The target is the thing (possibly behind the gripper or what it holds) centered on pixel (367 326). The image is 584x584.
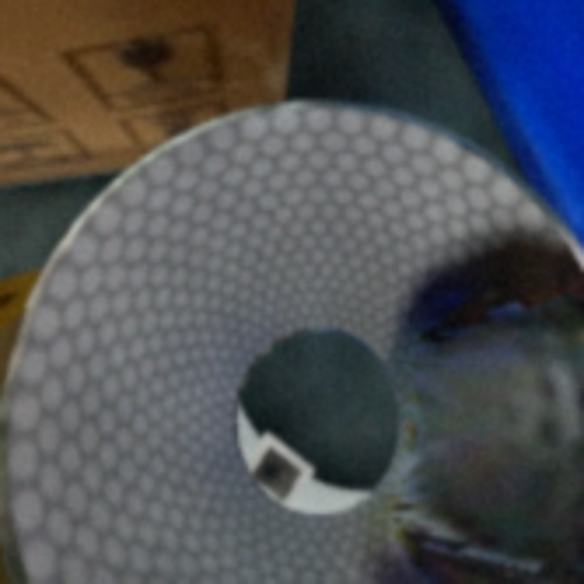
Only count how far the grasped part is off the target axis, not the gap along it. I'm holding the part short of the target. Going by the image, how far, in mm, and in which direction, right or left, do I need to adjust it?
14.2 mm, right

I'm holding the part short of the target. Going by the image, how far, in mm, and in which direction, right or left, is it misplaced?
14.2 mm, left

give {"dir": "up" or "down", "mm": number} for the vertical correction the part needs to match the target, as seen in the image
{"dir": "up", "mm": 15.2}

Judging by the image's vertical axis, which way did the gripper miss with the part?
Down

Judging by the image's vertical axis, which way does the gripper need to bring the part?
Up

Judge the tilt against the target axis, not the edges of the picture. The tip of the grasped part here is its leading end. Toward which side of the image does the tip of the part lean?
Right

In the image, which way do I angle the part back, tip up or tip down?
Tip up

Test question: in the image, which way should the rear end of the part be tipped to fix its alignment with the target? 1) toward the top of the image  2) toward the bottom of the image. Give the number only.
2

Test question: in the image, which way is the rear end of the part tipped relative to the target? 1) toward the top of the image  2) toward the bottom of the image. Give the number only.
1
